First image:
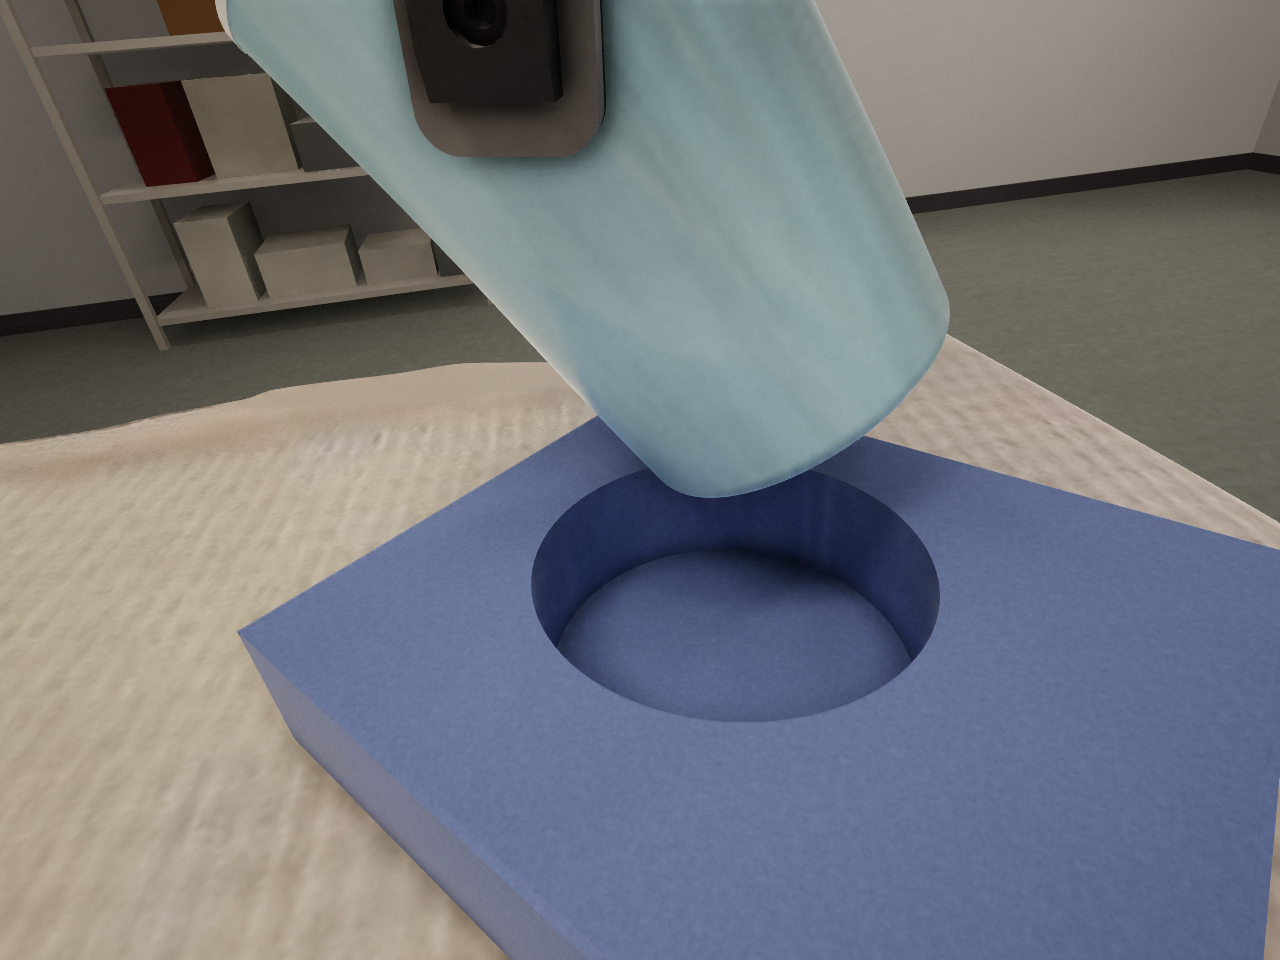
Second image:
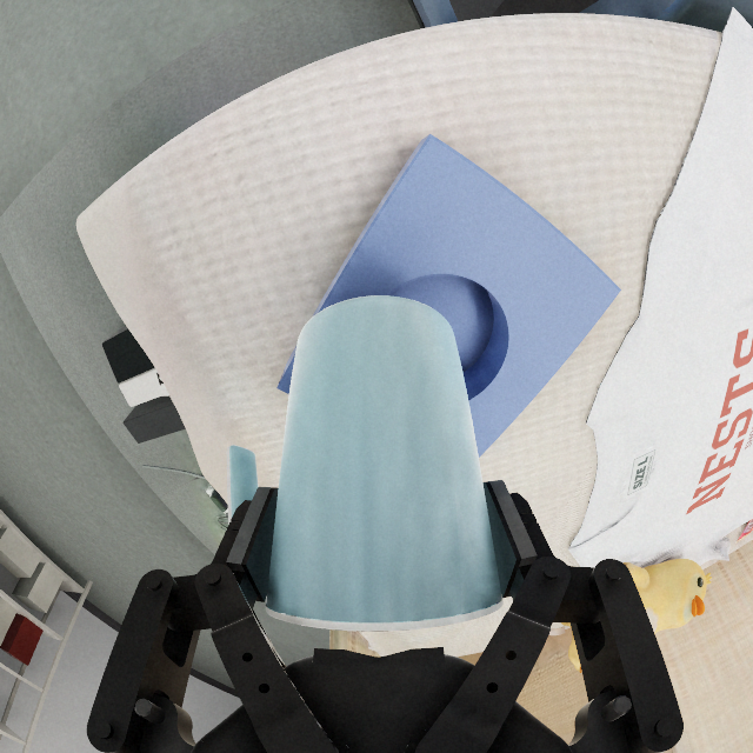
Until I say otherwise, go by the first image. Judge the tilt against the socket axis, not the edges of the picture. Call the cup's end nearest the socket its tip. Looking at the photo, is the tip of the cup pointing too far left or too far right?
It's pointing too far right.

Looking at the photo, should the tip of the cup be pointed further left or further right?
It should be pointed further left.

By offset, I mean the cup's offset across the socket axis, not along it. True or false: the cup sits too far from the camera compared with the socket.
True

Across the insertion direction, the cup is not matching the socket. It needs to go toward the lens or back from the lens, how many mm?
Toward the lens, 30 mm.

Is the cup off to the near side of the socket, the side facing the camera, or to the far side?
far

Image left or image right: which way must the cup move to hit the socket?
Image left

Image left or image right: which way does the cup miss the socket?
Image right

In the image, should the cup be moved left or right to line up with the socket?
Left
